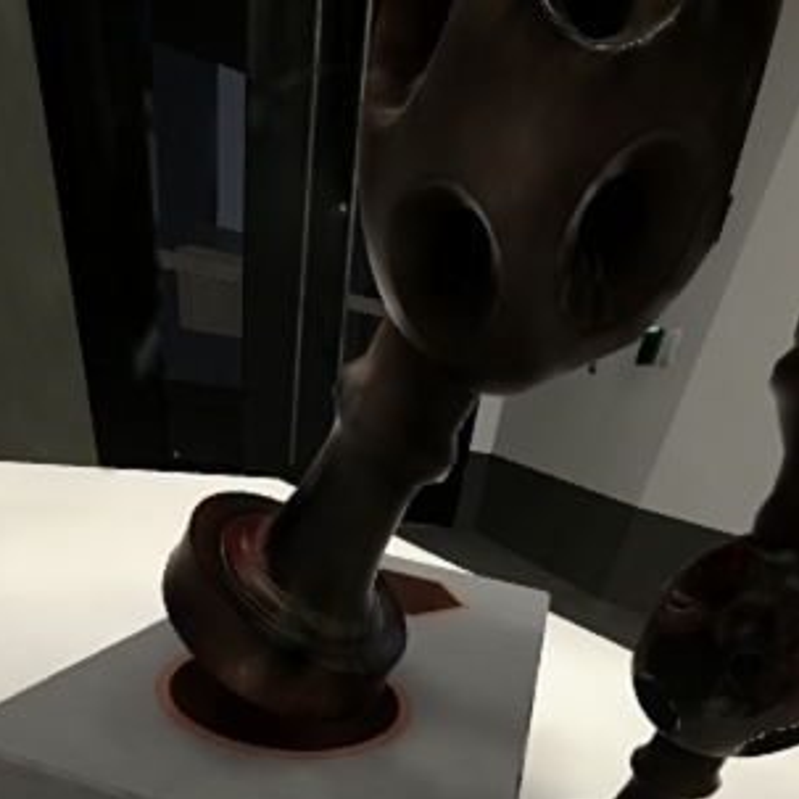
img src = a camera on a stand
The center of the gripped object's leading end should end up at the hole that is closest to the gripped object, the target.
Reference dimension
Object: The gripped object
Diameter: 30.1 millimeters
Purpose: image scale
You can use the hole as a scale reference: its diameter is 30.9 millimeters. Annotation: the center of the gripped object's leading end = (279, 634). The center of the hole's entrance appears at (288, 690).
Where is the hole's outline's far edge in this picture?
(289, 645)
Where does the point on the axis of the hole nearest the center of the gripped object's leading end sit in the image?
(291, 640)
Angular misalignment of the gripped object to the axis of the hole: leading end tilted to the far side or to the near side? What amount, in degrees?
17 degrees to the far side
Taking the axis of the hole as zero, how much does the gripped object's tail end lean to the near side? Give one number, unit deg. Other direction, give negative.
17
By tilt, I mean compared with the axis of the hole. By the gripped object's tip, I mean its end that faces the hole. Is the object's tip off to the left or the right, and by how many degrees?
The left, 22°
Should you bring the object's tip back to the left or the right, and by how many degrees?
The right, 22°
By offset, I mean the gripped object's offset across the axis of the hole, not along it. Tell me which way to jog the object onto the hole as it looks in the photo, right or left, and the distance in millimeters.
Right, 1.6 millimeters
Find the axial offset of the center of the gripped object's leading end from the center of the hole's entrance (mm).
6.9
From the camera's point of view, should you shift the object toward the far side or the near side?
The near side
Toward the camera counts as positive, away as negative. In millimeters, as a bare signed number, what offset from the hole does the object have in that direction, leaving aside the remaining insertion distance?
-1.7
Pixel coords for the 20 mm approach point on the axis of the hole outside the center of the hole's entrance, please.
(298, 526)
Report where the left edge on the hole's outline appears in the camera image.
(170, 679)
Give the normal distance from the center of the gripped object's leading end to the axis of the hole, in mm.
2.3
